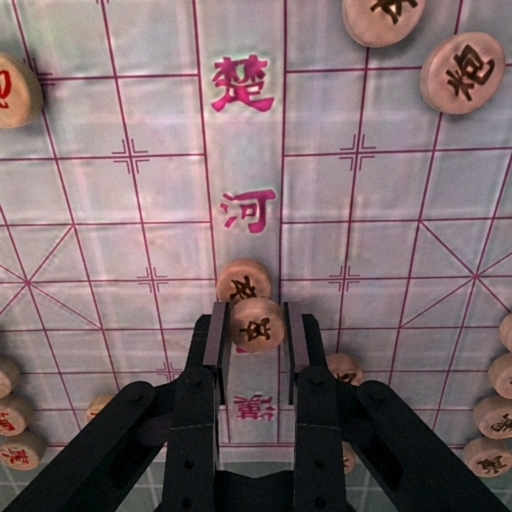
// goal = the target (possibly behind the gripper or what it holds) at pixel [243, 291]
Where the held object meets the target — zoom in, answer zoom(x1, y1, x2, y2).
zoom(180, 250, 340, 410)
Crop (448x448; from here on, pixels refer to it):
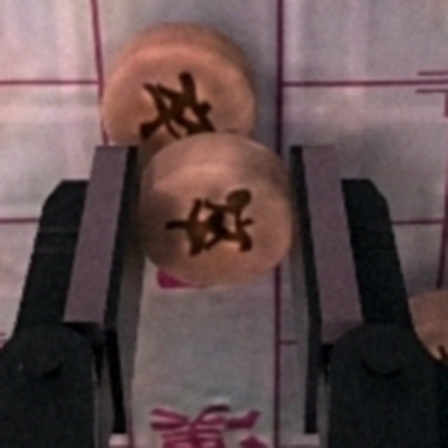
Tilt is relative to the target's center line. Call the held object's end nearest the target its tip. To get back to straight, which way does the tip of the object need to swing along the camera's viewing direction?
Away from the camera
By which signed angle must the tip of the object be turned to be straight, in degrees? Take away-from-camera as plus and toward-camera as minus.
+5°
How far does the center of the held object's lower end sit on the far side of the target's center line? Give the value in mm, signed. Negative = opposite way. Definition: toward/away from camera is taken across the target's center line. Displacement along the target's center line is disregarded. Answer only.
11.3
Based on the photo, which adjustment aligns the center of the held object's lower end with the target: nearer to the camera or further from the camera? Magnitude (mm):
11.3 mm nearer
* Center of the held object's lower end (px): [216, 189]
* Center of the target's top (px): [178, 117]
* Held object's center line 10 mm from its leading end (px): [215, 233]
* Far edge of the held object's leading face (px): [212, 246]
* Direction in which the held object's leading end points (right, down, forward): [0.01, -0.53, 0.85]
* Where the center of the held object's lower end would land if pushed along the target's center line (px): [216, 178]
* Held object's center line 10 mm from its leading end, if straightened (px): [215, 229]
